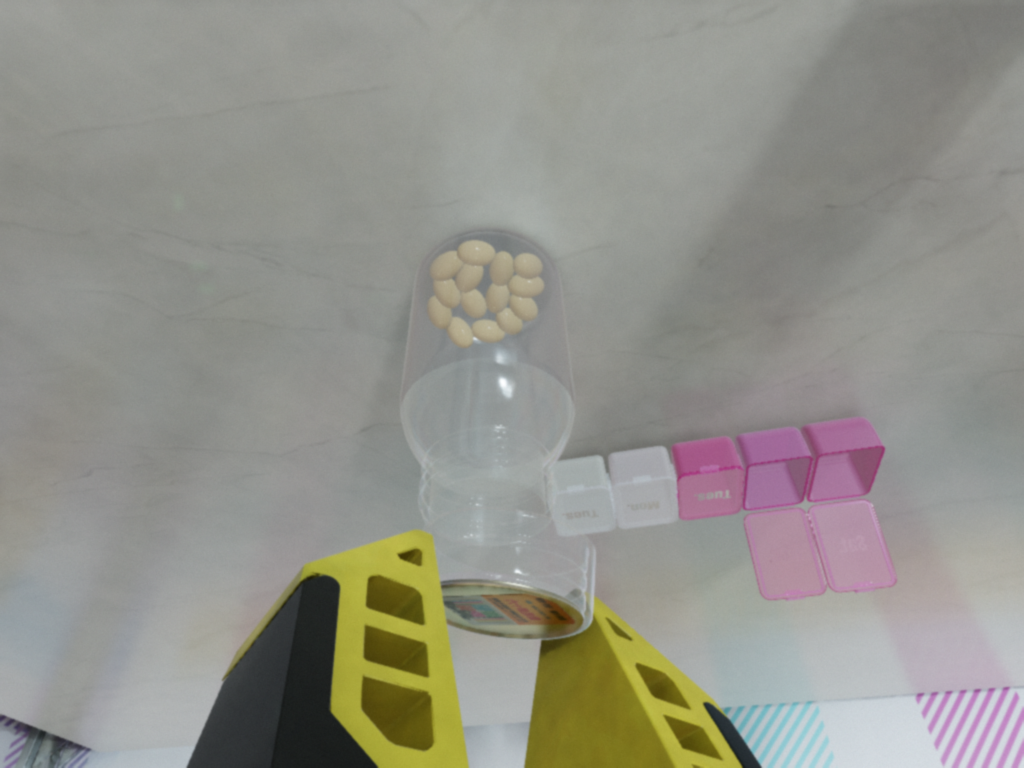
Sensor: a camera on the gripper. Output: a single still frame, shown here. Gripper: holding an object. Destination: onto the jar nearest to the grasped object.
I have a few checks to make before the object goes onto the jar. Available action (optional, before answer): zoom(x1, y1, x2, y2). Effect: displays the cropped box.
zoom(300, 350, 640, 690)
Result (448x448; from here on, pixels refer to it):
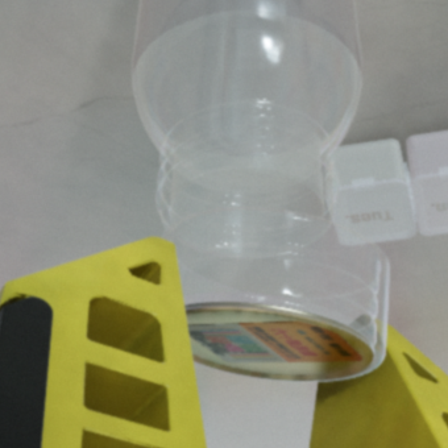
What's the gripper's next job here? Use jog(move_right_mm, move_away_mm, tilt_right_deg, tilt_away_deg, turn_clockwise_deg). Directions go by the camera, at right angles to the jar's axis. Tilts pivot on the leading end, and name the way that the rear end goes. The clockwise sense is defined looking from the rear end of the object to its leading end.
jog(-4.8, 11.5, 8, -6, 0)
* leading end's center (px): (274, 258)
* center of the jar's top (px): (247, 217)
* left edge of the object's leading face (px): (161, 244)
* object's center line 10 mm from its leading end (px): (267, 316)
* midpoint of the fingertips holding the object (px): (253, 292)
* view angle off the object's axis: 68 degrees
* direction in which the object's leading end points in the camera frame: [0.12, -0.80, 0.59]
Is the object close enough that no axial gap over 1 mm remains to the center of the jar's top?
no
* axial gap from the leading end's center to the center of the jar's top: 14.9 mm
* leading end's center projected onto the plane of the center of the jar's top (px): (273, 183)
